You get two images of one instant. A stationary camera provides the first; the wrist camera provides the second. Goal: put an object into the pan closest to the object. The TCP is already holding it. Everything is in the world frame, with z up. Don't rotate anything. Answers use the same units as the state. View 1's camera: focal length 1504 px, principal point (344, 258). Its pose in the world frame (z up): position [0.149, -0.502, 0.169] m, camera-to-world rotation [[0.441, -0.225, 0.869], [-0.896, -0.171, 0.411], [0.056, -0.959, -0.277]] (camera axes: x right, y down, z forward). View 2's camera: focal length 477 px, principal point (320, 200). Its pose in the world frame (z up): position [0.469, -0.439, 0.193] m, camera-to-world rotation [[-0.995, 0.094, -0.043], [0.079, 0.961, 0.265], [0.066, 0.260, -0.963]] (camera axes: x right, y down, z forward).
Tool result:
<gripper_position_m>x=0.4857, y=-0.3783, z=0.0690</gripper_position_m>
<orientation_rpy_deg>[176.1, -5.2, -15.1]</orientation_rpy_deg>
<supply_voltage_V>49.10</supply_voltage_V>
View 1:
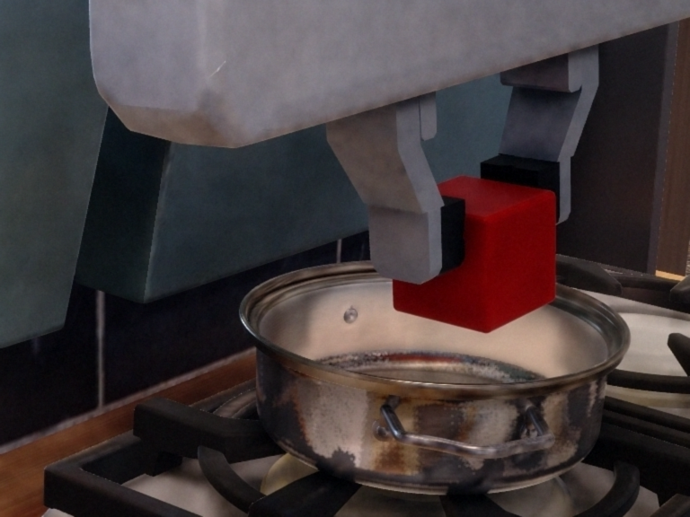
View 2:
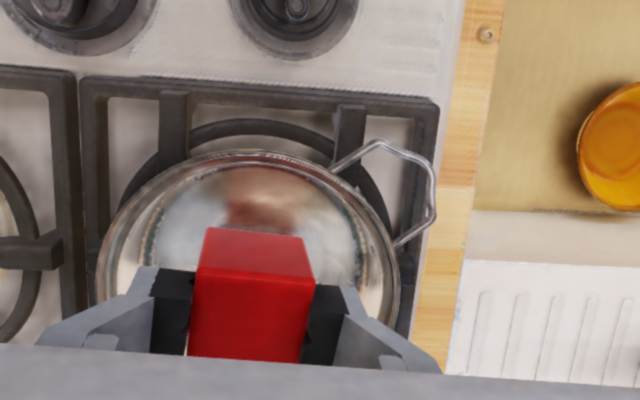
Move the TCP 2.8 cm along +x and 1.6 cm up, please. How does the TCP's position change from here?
x=0.0280, y=0.0000, z=0.0160
